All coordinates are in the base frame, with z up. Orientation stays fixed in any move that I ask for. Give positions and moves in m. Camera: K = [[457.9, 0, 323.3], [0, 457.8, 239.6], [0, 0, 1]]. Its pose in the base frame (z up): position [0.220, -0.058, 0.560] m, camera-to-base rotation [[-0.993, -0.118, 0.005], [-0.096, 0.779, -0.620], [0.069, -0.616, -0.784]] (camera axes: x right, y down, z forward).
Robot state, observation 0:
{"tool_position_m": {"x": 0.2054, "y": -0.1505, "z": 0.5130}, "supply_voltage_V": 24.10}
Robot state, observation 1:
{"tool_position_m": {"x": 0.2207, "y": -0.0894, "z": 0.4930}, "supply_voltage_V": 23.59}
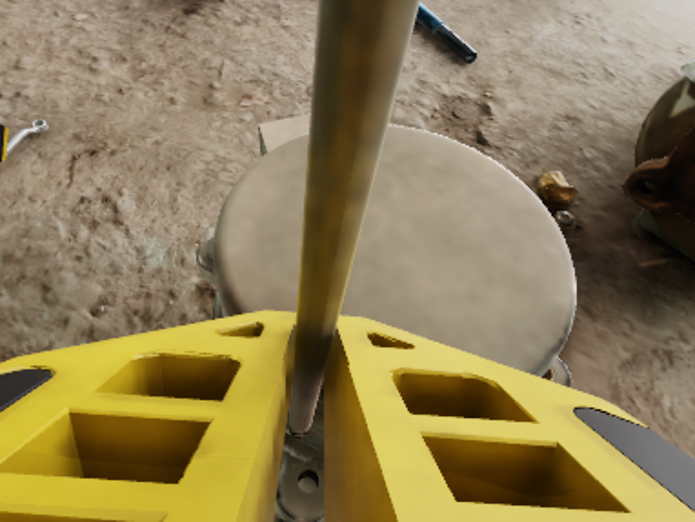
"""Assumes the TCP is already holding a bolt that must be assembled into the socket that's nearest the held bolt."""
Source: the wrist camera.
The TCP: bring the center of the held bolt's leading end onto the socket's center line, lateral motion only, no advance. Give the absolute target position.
{"x": 0.2165, "y": -0.0818, "z": 0.4930}

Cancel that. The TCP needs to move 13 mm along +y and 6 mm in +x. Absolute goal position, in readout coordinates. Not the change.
{"x": 0.2267, "y": -0.0764, "z": 0.4930}
